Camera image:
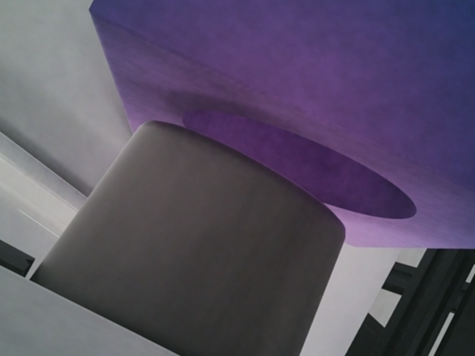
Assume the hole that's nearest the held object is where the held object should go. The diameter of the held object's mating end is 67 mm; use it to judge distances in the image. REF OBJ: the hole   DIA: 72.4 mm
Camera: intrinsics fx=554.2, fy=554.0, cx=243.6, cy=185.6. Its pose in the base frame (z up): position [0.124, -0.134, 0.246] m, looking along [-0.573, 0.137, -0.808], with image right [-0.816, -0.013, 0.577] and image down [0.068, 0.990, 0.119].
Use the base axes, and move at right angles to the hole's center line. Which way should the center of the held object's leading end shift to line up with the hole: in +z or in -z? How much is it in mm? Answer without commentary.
-z, 3.4 mm
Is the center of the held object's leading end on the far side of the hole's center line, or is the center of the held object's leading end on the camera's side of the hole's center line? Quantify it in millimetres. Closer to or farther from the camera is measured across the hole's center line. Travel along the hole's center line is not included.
camera's side, 13.4 mm
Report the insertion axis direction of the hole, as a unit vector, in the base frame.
[-0.47, -0.88, 0.00]
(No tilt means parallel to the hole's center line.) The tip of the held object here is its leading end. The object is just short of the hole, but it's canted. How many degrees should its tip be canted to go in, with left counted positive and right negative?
+5°
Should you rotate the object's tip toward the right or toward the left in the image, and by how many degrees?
Toward the left, 5°
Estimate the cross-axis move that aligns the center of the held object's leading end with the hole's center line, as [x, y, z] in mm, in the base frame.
[-15.5, 8.2, -3.4]
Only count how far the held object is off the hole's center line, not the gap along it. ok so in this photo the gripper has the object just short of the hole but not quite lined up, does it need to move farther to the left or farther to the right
farther to the right
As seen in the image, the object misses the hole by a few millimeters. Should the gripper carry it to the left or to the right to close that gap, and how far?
To the right, 11.9 mm
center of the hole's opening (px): (295, 169)
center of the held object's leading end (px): (245, 177)
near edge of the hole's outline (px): (313, 141)
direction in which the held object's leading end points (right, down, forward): [0.47, -0.87, 0.15]
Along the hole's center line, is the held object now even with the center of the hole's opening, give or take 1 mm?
no
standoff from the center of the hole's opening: 10.1 mm
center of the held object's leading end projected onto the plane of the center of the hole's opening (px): (260, 143)
